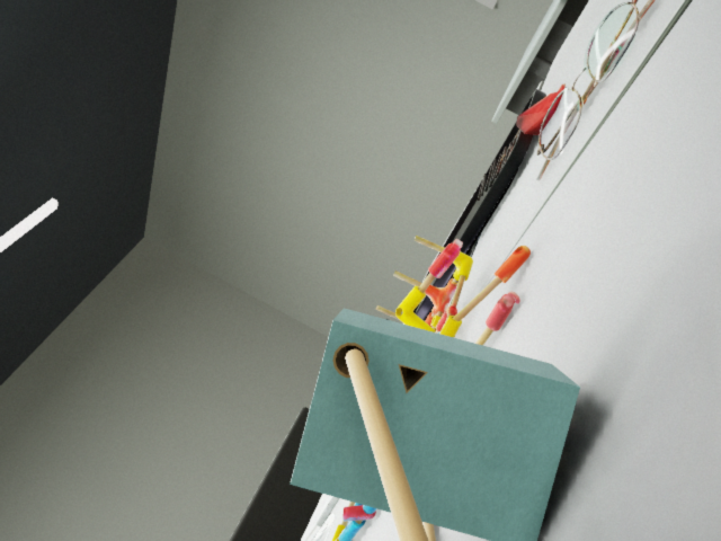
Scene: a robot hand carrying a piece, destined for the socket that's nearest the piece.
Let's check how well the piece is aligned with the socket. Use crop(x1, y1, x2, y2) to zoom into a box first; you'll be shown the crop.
crop(270, 300, 410, 440)
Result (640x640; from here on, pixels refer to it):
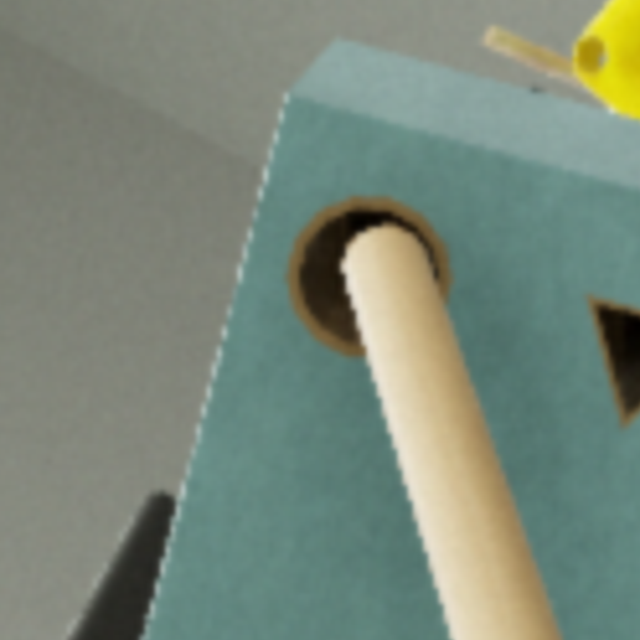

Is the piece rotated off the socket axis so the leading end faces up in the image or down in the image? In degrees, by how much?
18 degrees up

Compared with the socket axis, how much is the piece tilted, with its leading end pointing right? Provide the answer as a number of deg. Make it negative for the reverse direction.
-12

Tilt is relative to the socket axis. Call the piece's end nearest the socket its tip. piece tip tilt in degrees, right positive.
-12

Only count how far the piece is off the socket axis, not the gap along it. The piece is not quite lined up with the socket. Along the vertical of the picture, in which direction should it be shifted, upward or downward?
Downward

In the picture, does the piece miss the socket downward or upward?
It misses upward in the picture.
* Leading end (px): (383, 260)
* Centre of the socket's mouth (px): (369, 277)
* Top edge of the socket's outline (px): (369, 207)
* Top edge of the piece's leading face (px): (385, 222)
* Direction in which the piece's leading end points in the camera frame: [-0.16, -0.35, 0.92]
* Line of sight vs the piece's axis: 29 degrees

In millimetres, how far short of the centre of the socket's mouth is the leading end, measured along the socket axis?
Unclear when looking along the axis: probably 2 to 24 mm. A look from the side would settle it.
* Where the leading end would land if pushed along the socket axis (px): (401, 218)
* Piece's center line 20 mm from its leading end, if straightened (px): (357, 322)
